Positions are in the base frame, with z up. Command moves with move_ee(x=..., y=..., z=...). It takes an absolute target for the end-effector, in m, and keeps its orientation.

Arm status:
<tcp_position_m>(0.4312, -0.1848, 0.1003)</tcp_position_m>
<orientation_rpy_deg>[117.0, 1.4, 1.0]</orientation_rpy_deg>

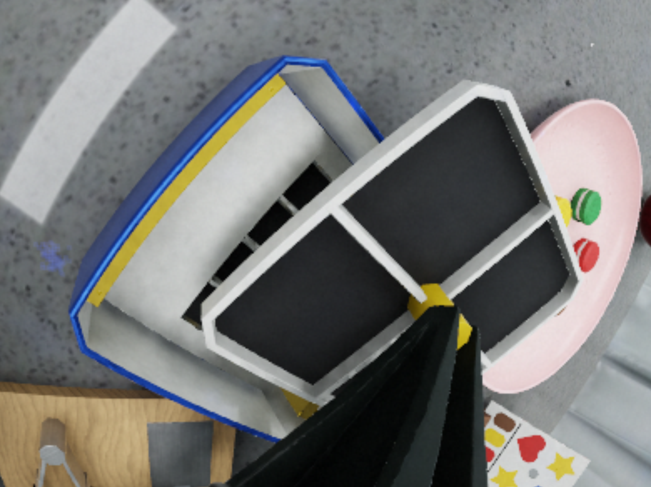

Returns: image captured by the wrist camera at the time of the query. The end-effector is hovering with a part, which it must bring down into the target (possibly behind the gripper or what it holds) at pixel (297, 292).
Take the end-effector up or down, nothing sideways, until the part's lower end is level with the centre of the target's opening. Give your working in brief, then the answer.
Now at (0.4312, -0.1848, 0.1003)
Move by (0.0000, 0.0000, -0.0212)
x: 0.4312 + 0.0000 = 0.4312
y: -0.1848 + 0.0000 = -0.1848
z: 0.1003 - 0.0212 = 0.0791
So: move_ee(x=0.4312, y=-0.1848, z=0.0791)
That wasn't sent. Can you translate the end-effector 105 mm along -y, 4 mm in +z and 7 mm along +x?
move_ee(x=0.4382, y=-0.2898, z=0.1043)
